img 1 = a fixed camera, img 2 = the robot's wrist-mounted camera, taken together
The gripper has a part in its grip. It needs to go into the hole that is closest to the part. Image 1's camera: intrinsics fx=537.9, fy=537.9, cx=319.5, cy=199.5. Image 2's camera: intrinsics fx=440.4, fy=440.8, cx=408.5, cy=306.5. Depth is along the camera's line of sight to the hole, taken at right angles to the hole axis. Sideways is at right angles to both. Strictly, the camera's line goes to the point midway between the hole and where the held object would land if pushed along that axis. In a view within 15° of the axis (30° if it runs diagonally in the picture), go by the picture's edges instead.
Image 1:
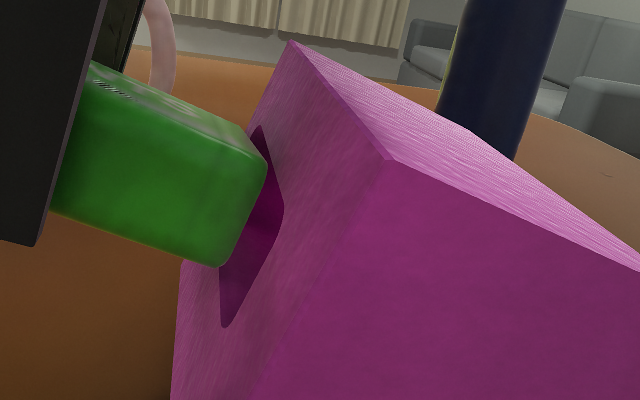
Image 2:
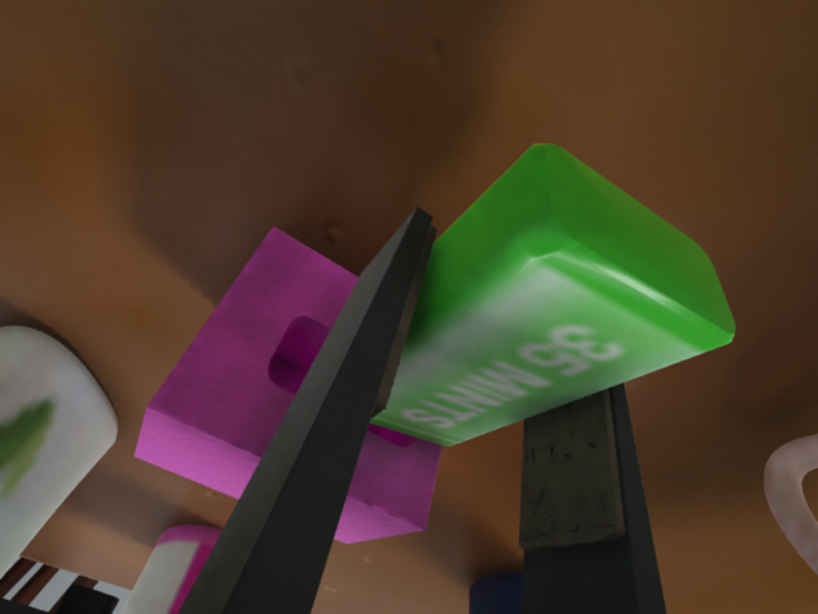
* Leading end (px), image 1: (233, 189)
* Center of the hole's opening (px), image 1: (243, 211)
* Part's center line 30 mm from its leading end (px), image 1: (92, 132)
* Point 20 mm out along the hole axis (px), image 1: (141, 172)
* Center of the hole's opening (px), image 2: (354, 381)
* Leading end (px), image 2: (393, 395)
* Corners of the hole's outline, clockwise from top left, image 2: (297, 310), (430, 383), (413, 453), (260, 377)
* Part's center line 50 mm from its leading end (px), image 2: (504, 327)
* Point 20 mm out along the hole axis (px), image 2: (386, 355)
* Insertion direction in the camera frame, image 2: [-0.51, 0.46, 0.73]
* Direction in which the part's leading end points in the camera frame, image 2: [-0.52, 0.45, 0.73]
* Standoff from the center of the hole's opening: 1 mm
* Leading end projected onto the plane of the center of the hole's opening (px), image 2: (392, 395)
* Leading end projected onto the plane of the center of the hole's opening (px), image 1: (236, 190)
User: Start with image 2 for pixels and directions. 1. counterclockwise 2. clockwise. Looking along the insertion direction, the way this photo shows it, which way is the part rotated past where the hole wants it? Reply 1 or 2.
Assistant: 1
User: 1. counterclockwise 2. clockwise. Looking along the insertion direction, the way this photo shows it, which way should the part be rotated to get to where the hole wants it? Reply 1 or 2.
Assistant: 2
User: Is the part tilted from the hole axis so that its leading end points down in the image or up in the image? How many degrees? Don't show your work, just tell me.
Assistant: Up, 1°
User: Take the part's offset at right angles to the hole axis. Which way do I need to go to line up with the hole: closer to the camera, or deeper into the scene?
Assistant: Closer to the camera.
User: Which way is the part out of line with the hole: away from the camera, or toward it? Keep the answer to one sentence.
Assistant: It is out of line away from the camera.
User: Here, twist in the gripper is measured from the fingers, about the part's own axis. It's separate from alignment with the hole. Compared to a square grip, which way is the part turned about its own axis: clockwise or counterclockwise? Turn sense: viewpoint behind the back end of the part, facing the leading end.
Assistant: Counterclockwise
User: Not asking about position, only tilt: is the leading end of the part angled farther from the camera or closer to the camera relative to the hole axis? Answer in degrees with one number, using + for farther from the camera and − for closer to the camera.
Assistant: 0
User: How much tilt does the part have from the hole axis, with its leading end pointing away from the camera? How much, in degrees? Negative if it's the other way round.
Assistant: 0
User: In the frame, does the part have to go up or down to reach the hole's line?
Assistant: It has to go up in the frame.
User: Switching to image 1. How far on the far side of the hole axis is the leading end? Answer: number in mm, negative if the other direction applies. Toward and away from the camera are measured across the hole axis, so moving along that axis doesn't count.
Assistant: 13
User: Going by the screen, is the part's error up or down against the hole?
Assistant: The error is up on the screen.
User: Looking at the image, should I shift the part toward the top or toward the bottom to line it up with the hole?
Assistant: Shift it toward the bottom of the image.
